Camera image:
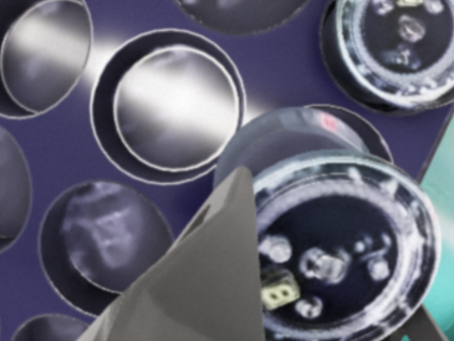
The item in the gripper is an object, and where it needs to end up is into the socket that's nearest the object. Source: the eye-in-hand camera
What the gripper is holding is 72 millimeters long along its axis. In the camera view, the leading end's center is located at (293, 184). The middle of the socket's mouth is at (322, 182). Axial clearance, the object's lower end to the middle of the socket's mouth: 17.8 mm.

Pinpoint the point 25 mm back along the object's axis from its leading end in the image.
(303, 207)

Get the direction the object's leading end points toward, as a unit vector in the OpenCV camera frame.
[-0.16, -0.44, 0.89]

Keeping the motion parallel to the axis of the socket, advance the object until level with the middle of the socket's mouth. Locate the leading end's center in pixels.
(288, 179)

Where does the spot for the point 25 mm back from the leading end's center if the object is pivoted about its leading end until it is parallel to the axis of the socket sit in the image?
(302, 194)

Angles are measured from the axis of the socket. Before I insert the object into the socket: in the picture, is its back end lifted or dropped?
Dropped

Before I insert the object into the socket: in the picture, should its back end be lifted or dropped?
Lifted

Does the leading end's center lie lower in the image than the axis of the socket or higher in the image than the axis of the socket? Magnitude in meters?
higher, 0.0016 m

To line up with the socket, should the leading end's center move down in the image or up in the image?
down

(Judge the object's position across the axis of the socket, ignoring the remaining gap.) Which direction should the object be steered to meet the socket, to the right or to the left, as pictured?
It should be steered to the right.

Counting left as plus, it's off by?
16.5 mm

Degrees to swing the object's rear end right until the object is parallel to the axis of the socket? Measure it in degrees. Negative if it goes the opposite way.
-1
